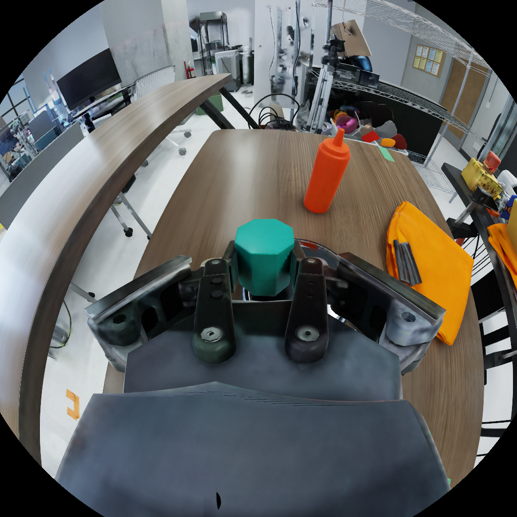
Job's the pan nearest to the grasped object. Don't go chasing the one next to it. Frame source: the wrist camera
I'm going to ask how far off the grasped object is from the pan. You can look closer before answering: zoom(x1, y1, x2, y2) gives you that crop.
zoom(130, 160, 400, 430)
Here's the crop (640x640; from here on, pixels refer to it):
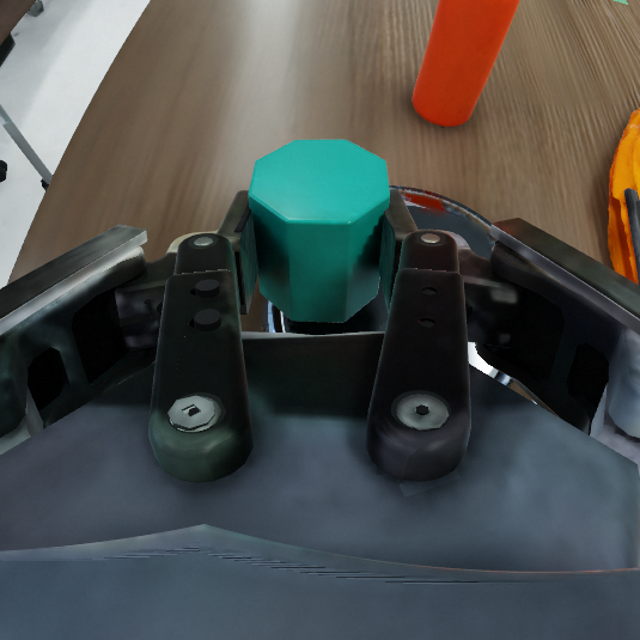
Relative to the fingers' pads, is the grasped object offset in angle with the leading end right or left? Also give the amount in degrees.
1° left
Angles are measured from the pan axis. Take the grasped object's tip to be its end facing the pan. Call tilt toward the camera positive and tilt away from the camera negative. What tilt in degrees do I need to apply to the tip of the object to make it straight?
-15°
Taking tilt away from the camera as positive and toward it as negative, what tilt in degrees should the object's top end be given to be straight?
-15°
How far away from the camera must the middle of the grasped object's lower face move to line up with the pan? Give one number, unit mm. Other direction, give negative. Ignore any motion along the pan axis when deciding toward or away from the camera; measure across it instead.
7.8
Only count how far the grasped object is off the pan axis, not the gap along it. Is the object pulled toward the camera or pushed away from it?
pulled
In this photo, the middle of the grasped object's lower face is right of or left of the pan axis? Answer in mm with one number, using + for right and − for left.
-30.4
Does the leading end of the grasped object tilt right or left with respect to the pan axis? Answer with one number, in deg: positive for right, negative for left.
4
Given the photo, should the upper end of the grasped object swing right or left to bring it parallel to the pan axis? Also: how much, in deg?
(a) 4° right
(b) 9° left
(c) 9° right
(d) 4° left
a
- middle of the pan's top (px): [407, 297]
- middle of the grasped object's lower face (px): [320, 276]
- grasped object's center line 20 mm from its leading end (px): [320, 230]
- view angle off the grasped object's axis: 42°
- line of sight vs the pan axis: 26°
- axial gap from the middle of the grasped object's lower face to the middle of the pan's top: 18.7 mm
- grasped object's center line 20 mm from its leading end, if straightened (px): [321, 245]
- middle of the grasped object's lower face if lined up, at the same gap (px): [416, 274]
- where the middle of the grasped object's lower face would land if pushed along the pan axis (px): [319, 299]
